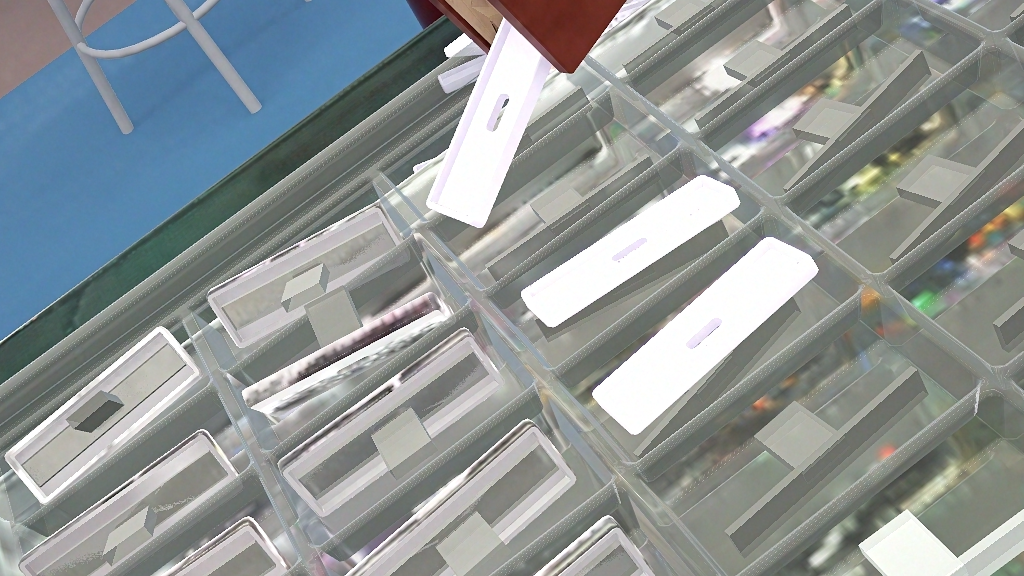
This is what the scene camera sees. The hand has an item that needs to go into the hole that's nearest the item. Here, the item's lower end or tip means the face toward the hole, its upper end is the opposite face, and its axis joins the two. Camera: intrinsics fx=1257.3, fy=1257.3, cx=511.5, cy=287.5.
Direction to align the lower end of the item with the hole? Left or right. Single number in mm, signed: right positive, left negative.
1.0
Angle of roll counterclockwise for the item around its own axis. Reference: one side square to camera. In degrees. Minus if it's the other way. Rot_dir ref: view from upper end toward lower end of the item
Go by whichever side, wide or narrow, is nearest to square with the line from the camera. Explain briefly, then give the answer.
Across its lower end, its midline runs from (460, 220) to (548, 11)
Square to the camera, that would run from (450, 215) to (559, 14)
So it's rolled about 9° counterclockwise
Answer: 9
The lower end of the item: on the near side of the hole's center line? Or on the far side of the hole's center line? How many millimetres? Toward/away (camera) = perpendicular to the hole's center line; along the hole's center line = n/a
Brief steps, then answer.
Lower end at (504, 116), hole at (550, 186)
Gap along the axis ≈ 18.9 mm
Pushed straight in, it lands at (548, 195)
Its miss has a component of 6.7 px to the near side
Scale that way ≈ 3.84 px/mm
Offset = 6.7 / 3.84 = 1.7 mm
Answer: Near side, 1.7 mm
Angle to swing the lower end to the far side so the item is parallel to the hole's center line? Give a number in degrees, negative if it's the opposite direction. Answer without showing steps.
-11
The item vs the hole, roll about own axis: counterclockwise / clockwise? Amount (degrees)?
Counterclockwise, 18°
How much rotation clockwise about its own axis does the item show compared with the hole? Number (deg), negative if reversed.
-18
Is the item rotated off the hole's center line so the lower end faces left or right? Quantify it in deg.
Right, 23°
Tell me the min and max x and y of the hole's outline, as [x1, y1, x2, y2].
[427, 90, 680, 291]
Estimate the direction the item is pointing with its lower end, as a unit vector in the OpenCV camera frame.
[0.64, 0.26, 0.72]
